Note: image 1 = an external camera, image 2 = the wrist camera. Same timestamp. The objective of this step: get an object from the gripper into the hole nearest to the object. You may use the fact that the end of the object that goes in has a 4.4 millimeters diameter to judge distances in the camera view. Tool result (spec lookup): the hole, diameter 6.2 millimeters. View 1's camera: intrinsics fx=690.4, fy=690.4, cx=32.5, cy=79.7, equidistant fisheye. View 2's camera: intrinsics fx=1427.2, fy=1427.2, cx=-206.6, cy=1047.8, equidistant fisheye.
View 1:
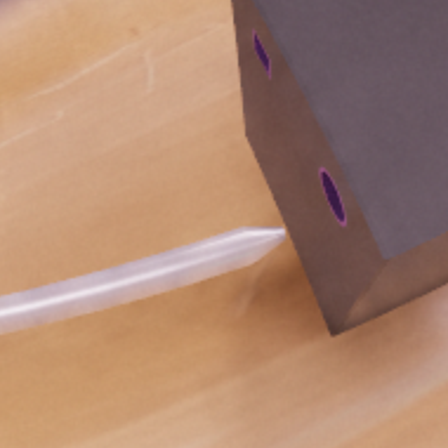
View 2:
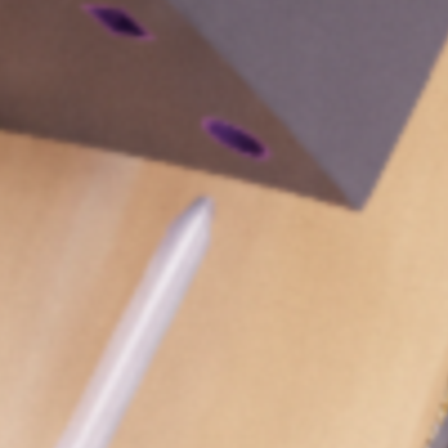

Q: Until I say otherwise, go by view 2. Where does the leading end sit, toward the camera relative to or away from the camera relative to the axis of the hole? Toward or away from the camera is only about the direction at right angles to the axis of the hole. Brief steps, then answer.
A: View 2: leading end at (207, 199), hole at (235, 138)
View 1: leading end at (283, 233), hole at (332, 196)
Let g be the gap along the axis, d the offset away from view 2's camera, and s the offset to the right in view 2
s ≈ 0.2 mm
In view 2 it looks 6.9 mm out along the axis: 0.94 g + 0.33 d = 6.9
In view 1 it looks 1.6 mm across the axis (down is positive): 0.9 d + 0.43 s = 1.6
Solving: g = 6.7 mm, d = 1.7 mm
Answer: Away
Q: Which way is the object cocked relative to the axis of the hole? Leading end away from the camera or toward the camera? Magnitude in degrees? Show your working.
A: If it were straight, the object would be seen about 73° from end-on
It's seen about 69° from end-on
Its tail end leans 73 - 69 = 4° toward the camera, so its leading end points away from the camera
Answer: Away, 4°
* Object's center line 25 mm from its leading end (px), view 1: (73, 297)
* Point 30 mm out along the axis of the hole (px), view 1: (87, 292)
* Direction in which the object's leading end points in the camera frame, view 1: [0.95, -0.30, -0.11]
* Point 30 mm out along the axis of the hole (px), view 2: (104, 393)
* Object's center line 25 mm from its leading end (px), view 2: (100, 410)
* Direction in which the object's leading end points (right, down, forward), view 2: [0.43, -0.85, -0.29]
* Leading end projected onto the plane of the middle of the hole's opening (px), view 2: (235, 144)
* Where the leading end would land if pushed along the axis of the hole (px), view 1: (337, 210)
